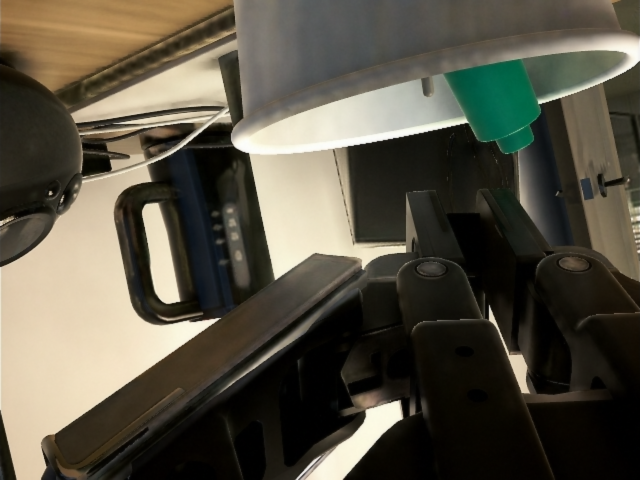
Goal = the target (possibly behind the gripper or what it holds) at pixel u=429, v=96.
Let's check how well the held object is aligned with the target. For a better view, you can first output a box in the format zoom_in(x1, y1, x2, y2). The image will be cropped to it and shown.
zoom_in(350, 40, 580, 270)
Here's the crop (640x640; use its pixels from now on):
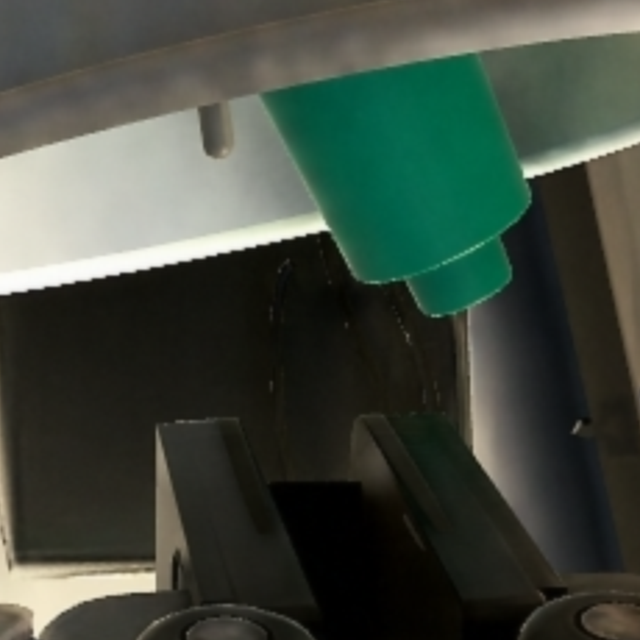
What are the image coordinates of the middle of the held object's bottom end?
(294, 482)
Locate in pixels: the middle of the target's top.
(221, 157)
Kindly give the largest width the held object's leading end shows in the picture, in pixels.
150 px
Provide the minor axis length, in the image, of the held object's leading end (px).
4 px
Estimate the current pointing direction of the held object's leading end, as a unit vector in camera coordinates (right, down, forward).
[-0.04, -1.00, -0.05]
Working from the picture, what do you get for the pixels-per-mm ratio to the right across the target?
12.5
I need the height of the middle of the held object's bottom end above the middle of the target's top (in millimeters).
27 mm
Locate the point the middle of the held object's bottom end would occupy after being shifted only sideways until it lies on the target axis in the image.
(291, 484)
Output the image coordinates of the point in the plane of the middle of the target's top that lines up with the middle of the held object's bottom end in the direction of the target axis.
(226, 160)
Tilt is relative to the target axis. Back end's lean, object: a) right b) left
b
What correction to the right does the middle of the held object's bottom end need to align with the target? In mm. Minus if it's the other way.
0
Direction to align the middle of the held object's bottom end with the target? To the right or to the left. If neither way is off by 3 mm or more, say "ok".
ok
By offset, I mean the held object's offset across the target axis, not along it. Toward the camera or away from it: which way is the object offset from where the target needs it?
Away
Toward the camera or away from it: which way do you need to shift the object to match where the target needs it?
Toward
